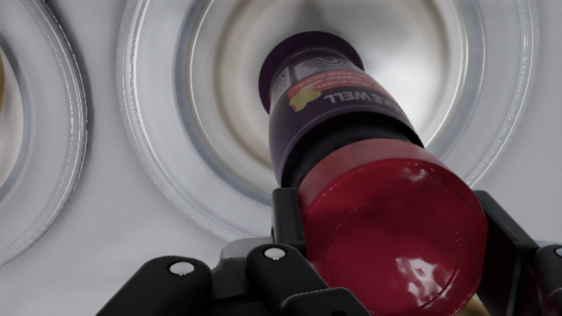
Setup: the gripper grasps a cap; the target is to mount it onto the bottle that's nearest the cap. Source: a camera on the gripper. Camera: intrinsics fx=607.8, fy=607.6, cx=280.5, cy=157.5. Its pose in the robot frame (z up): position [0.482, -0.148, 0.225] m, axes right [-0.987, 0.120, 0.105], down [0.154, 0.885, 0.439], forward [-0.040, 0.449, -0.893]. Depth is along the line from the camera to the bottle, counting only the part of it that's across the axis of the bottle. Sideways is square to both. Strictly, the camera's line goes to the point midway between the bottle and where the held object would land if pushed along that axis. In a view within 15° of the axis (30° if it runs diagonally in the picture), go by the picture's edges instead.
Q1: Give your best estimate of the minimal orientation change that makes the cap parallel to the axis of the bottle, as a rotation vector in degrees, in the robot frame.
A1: [-10, -2, 0]
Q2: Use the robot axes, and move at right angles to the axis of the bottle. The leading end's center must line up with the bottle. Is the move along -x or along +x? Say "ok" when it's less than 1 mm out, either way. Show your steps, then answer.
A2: Move right ≈ -0.4 mm, along [-0.95, -0.30, 0.00]
Move to the far side ≈ -0.1 mm, along [-0.30, 0.95, 0.00]
x: -0.4 × -0.95 + -0.1 × -0.3 = 0.4 mm
Final answer: ok
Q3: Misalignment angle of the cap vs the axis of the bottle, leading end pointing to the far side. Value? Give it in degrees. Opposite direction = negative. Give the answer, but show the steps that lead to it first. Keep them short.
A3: If it were straight, the cap would be seen about 36° from end-on
It's seen about 25° from end-on
Its back end leans 36 - 25 = 11° to the near side, so its leading end points to the far side
Final answer: 11
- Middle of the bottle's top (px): [364, 199]
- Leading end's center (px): [376, 224]
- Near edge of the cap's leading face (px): [341, 147]
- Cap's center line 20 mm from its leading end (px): [393, 254]
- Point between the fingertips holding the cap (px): [375, 217]
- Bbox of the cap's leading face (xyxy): [288, 138, 463, 303]
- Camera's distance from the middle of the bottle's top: 18.4 cm
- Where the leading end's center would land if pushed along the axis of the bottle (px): [365, 199]
